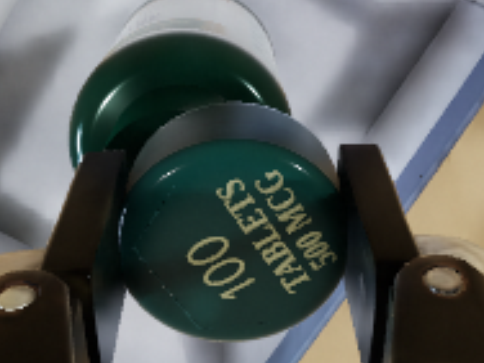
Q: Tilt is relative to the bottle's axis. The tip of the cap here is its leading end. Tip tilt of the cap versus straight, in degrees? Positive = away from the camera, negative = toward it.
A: -6.7°

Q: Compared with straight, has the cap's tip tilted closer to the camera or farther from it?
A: Closer to the camera.

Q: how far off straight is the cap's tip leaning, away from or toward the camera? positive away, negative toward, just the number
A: -6.7°

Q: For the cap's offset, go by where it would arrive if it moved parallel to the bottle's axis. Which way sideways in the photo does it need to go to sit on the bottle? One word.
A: left

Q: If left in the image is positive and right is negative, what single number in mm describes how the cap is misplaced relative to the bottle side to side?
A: -11.0 mm
